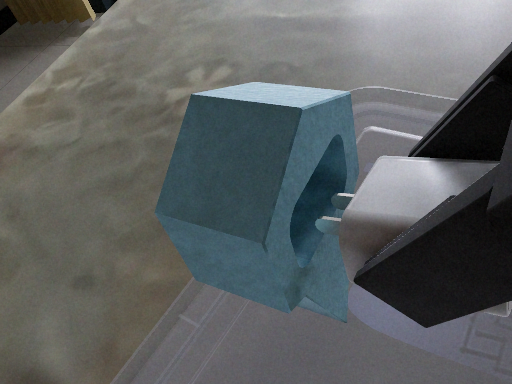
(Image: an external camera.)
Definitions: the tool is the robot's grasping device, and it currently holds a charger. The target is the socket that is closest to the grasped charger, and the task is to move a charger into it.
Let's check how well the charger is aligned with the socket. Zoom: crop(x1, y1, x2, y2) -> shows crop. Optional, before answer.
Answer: crop(210, 100, 450, 340)
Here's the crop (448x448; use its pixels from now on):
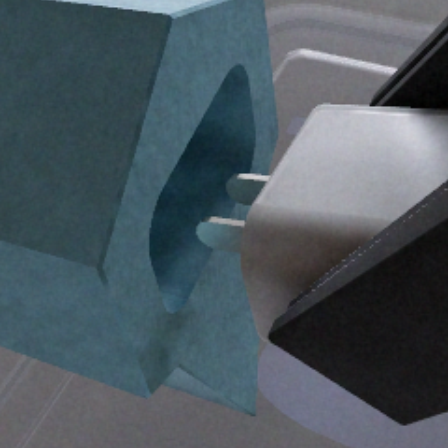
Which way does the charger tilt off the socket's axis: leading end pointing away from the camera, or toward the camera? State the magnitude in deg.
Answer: away, 7°
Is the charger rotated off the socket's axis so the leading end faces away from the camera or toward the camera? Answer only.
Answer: away
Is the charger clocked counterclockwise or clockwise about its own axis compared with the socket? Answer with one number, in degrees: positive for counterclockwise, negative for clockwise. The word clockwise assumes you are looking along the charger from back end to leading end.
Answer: -10
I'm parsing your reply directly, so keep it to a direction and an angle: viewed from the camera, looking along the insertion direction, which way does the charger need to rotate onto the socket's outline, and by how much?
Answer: counterclockwise 10°
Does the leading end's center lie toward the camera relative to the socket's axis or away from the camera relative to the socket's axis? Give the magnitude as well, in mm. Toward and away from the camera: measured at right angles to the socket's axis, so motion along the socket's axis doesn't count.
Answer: away, 4.3 mm
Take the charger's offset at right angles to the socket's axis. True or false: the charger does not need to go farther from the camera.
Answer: True
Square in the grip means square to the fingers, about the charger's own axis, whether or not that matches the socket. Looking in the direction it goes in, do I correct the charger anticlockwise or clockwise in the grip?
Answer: anticlockwise
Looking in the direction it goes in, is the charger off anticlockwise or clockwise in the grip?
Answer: clockwise
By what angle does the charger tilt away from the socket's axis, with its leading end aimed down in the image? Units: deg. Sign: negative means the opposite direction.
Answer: +5
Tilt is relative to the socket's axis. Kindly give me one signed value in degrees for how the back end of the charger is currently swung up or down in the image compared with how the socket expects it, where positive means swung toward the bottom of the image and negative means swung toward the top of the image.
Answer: -5°
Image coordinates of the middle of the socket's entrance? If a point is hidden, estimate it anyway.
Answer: [208, 186]
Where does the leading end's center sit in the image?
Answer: [213, 208]
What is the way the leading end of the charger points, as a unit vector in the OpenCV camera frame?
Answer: [-0.81, -0.09, 0.58]
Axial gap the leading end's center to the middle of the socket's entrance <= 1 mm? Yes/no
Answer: yes
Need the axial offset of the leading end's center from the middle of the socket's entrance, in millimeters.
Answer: 0.3 mm
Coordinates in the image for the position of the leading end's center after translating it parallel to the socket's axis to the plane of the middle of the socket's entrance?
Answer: [211, 208]
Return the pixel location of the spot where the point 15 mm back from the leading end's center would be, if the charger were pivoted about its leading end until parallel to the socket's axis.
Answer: [293, 227]
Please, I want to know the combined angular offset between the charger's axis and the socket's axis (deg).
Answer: 9°
